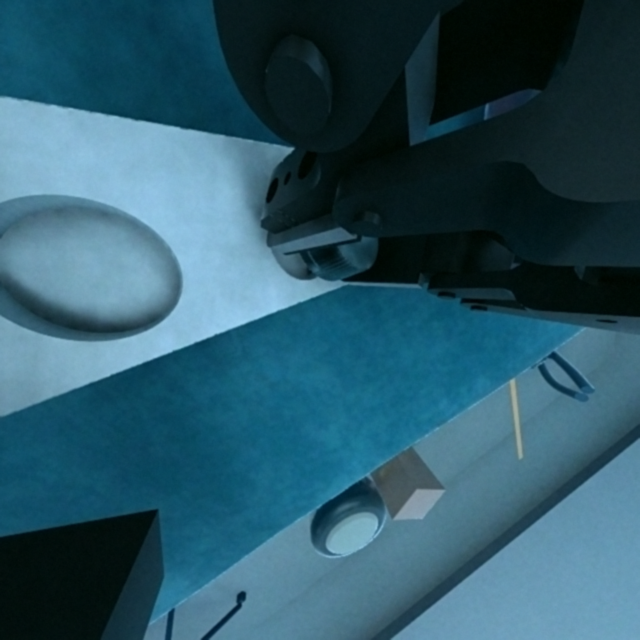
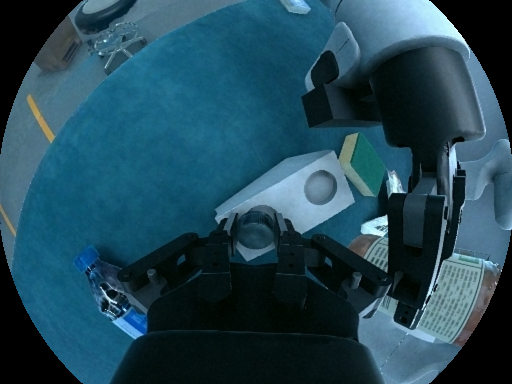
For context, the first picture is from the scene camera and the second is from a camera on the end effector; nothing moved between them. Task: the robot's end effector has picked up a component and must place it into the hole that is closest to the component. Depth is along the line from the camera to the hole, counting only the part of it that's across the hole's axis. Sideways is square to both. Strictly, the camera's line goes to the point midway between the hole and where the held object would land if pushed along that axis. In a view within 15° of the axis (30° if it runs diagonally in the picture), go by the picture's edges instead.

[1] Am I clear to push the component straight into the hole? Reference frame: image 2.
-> No. Swing the component's rear end 14° toward the camera, pivoting on its leading end. Move the component 5.6 mm right. Then slide it straight in.

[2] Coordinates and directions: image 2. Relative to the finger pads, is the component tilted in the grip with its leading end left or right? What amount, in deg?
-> 0°

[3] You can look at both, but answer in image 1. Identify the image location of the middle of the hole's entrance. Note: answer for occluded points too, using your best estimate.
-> (305, 240)

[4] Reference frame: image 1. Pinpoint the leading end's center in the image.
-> (324, 243)

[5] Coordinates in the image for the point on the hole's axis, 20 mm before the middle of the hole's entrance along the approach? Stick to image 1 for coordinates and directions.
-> (339, 230)

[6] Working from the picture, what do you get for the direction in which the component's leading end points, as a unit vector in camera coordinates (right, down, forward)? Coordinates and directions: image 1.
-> [-0.69, 0.09, 0.72]

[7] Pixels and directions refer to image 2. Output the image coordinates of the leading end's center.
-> (255, 225)

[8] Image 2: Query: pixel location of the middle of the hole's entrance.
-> (262, 221)

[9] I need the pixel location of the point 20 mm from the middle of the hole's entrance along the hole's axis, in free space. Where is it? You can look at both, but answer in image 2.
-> (262, 232)

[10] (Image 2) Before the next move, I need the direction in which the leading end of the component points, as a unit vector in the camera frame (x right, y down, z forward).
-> [0.02, -0.49, 0.87]

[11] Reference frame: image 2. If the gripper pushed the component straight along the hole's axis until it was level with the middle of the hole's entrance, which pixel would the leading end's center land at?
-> (255, 222)

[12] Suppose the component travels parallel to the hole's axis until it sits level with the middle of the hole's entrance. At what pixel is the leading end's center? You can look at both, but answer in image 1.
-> (315, 245)
